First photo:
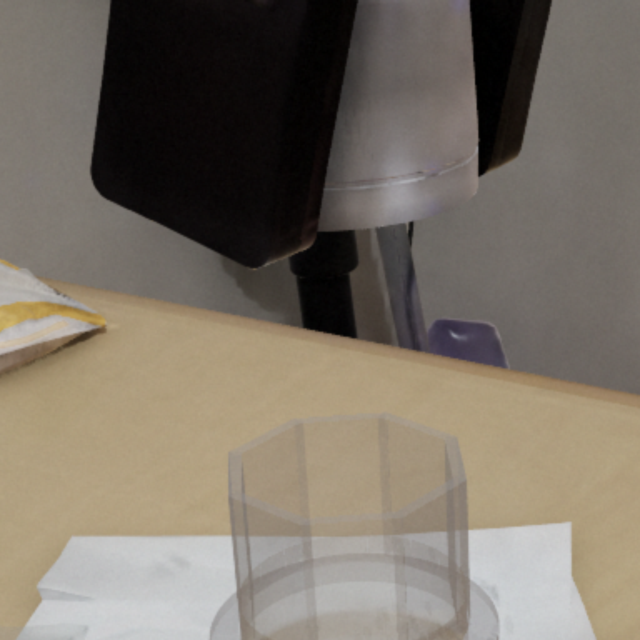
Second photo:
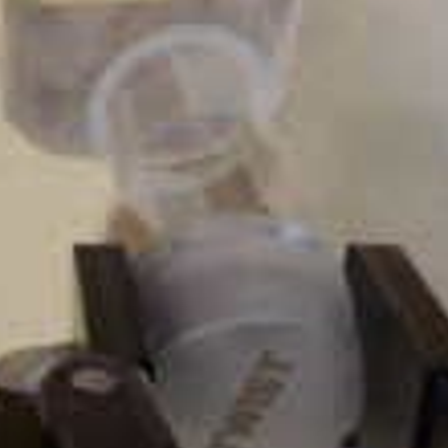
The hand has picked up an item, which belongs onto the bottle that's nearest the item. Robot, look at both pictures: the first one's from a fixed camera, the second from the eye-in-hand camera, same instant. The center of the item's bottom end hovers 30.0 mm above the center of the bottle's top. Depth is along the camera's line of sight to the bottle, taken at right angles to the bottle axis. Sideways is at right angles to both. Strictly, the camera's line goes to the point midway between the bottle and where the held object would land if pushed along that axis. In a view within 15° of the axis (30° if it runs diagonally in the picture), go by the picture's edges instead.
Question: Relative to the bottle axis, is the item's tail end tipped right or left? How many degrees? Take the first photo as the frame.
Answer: 1 deg right

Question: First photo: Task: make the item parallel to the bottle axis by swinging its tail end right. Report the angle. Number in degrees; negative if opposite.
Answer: -1

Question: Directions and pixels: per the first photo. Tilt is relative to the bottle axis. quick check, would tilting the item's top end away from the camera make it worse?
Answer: yes

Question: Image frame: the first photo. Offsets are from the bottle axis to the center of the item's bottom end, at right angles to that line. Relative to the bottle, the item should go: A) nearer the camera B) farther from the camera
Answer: A

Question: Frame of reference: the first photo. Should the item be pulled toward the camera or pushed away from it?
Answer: pulled
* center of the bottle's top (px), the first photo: (345, 465)
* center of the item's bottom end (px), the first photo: (319, 188)
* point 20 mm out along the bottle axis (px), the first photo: (334, 290)
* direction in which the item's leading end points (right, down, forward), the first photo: [0.02, 0.92, 0.39]
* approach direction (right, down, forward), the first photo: [0.04, 0.89, 0.46]
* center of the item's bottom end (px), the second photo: (229, 301)
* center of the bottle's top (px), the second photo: (202, 174)
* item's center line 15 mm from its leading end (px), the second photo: (244, 373)
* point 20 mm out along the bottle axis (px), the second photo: (229, 246)
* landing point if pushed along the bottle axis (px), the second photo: (190, 188)
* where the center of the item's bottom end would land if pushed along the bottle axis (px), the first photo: (336, 453)

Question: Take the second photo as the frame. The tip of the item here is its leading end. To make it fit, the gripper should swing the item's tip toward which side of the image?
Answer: Left

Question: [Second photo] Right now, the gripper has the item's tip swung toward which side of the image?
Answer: Right
